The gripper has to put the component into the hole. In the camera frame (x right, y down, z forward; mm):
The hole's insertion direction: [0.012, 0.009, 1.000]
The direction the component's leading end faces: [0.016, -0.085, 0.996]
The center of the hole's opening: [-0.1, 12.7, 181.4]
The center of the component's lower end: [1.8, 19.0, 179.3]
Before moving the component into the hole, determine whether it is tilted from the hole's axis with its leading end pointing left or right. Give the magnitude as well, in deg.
0 degrees
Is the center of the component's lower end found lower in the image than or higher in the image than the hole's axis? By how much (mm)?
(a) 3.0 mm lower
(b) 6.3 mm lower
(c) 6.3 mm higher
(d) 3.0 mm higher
b
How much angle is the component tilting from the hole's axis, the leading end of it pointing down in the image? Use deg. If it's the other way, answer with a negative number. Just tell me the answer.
-5
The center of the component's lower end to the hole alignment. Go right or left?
Left
